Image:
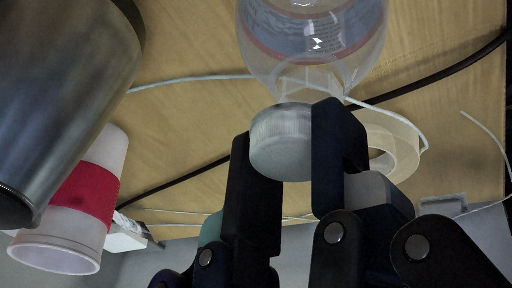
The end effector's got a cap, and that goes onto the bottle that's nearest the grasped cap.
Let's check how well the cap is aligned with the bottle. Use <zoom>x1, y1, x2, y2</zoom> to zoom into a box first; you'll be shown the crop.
<zoom>210, 20, 390, 200</zoom>
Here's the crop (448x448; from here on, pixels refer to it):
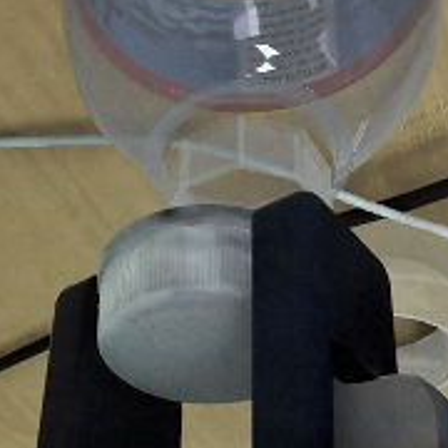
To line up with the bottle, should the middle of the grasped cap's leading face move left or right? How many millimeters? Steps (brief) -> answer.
Leading end at [208, 274], bottle at [246, 219]
Gap along the axis ≈ 12.5 mm
Pushed straight on, it lands at [210, 203]
Its miss has a component of 36.5 px left
Scale that way ≈ 7.18 px/mm
Offset = 36.5 / 7.18 = 5.1 mm
=> right, 5.1 mm
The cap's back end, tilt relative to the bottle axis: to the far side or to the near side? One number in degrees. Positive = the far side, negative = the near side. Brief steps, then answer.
Leading end at [208, 274]
10 mm back along its center line: [206, 338]
If it were straight, that would be at [205, 337]
The difference has a component of 0.7 px to the far side
At about 4.42 px/mm, that's 0.7 / 4.42 = 0.2 mm
Its back end leans asin(0.2 / 10) = 1° that way, so its leading end points to the near side
=> 1
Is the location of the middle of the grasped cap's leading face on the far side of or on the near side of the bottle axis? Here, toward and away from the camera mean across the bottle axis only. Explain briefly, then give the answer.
Leading end at [208, 274], bottle at [246, 219]
Gap along the axis ≈ 12.5 mm
Pushed straight on, it lands at [210, 203]
Its miss has a component of 15.2 px to the near side
Scale that way ≈ 4.72 px/mm
Offset = 15.2 / 4.72 = 3.2 mm
=> near side
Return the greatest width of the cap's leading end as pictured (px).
221 px
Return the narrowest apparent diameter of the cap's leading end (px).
131 px
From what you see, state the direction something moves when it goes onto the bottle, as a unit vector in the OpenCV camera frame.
[0.08, -0.81, 0.58]
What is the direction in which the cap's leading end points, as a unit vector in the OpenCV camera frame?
[0.07, -0.82, 0.56]
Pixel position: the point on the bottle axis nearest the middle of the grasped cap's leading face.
[246, 289]
